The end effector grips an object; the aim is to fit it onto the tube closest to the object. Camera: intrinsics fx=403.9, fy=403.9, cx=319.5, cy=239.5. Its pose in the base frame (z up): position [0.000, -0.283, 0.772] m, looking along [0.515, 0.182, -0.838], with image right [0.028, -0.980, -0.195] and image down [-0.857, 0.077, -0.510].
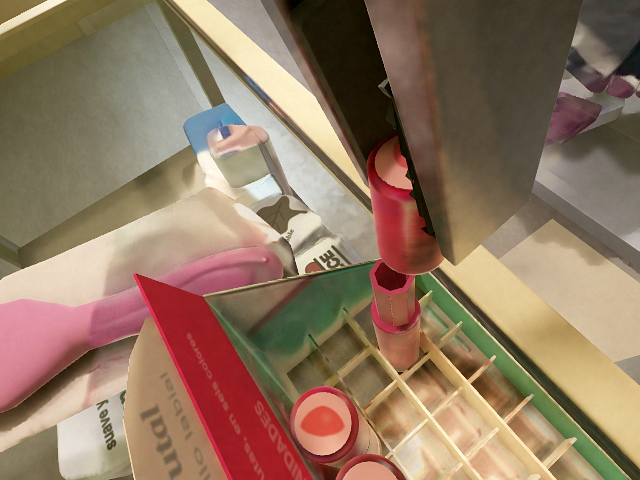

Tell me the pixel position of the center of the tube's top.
(391,274)

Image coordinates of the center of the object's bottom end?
(412,244)

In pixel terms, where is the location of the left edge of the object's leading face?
(377,246)

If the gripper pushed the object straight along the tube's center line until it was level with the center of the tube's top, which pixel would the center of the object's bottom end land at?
(412,277)

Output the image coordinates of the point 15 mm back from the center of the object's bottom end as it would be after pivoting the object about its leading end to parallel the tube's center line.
(412,209)

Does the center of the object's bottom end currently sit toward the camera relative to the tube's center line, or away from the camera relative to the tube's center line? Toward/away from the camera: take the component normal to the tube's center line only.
toward

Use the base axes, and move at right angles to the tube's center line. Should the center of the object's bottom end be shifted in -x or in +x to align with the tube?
+x

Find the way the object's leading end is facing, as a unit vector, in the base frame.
[-0.02, 0.00, -1.00]

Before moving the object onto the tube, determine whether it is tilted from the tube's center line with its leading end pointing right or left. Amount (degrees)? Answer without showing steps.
0°

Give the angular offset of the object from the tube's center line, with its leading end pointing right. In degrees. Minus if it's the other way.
0

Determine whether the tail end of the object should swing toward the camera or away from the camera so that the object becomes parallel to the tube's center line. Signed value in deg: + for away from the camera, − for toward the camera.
-1

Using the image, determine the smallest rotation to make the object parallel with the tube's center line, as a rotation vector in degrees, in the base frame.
[0, -1, 0]
